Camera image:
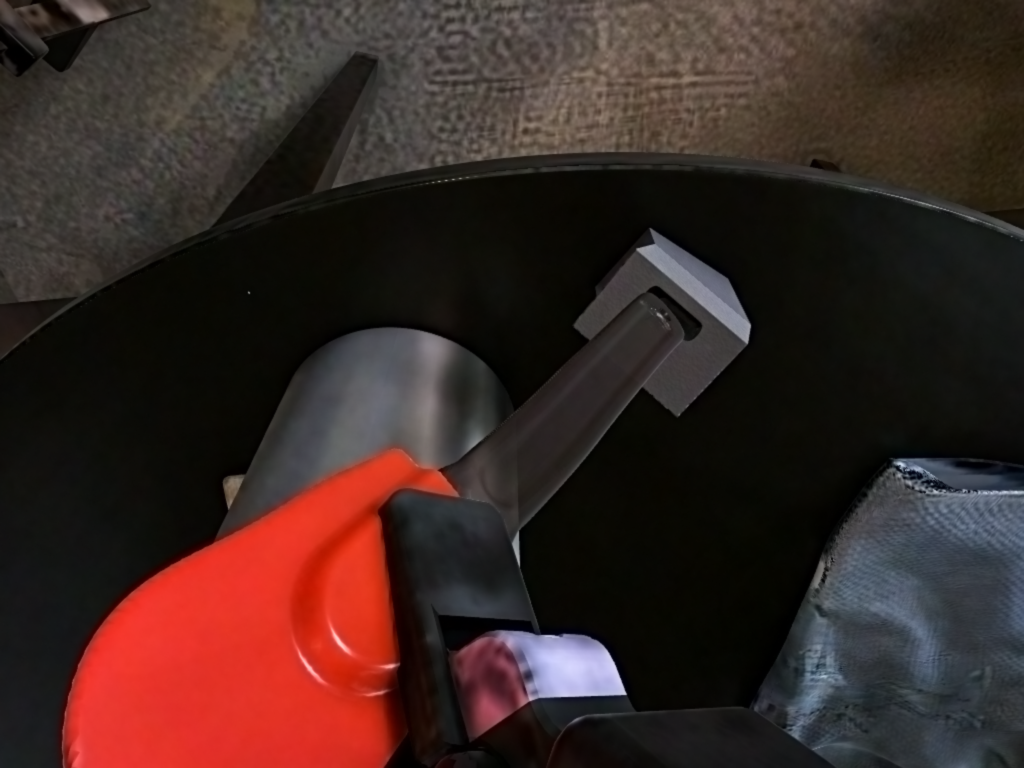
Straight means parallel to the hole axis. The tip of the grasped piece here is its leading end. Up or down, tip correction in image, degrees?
Down 5°
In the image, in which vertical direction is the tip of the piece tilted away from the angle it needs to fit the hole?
Up
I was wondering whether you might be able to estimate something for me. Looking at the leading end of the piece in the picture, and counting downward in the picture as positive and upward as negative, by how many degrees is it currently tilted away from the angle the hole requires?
-5°
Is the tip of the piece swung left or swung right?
It's swung right.
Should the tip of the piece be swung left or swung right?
It should be swung left.
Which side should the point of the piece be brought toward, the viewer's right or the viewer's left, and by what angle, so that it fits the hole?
The viewer's left, 4°
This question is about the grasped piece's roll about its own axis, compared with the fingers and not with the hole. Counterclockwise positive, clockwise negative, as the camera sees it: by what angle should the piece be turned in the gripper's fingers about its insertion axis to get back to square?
5°
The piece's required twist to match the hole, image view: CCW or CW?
CCW
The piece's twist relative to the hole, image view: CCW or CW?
CW
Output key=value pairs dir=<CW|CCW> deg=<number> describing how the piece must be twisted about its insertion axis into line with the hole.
dir=CCW deg=9
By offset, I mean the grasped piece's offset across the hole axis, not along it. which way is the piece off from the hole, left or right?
left
